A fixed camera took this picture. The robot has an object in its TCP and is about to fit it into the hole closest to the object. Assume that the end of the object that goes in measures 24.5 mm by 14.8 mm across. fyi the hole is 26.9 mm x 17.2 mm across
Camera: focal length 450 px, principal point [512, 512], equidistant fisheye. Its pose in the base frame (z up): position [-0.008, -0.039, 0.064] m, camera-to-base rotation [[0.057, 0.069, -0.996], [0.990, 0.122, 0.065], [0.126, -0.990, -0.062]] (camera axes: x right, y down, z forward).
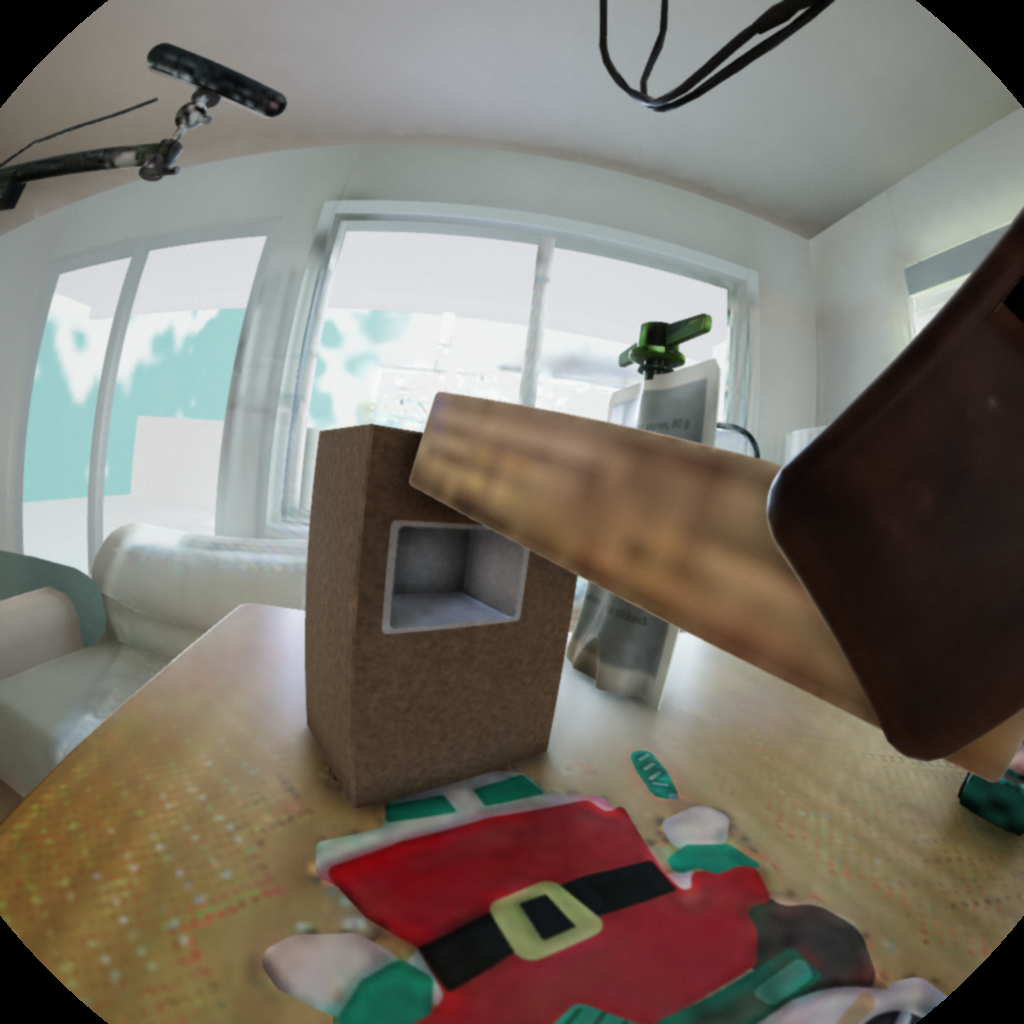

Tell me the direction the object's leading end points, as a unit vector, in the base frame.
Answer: [-0.77, -0.61, 0.17]

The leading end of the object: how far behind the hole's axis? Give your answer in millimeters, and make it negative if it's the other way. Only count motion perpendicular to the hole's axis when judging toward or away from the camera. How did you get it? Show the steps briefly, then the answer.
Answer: Leading end at [482, 453], hole at [463, 577]
Gap along the axis ≈ 3.3 mm
Pushed straight in, it lands at [471, 453]
Its miss has a component of 22.2 px toward the viewer
Scale that way ≈ 4.82 px/mm
Offset = 22.2 / 4.82 = 4.6 mm
Answer: -4.6

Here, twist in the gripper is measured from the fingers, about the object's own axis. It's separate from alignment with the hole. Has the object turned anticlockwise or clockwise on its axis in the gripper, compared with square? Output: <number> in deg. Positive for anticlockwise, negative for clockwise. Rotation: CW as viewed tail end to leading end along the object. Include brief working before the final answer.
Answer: Across its leading end, its midline runs from [469, 496] to [495, 411]
Square in the fingers, that would run from [472, 496] to [491, 410]
So it's rolled about 6° clockwise
Answer: -6

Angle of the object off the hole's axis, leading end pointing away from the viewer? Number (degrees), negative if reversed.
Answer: -4

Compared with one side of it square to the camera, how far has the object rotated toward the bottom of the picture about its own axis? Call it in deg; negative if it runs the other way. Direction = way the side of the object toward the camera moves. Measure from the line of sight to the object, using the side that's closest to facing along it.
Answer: 3

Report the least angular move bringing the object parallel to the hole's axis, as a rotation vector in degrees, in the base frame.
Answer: [6, -8, -3]

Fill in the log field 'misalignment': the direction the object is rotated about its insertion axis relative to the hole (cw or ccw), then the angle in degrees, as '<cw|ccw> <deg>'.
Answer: cw 5

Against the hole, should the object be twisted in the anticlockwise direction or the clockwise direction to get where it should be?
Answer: anticlockwise

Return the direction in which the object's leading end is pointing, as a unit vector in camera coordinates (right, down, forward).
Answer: [-0.63, -0.30, 0.72]

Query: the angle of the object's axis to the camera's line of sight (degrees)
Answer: 38

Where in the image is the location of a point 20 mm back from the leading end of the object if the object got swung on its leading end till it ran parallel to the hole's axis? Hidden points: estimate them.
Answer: [570, 458]
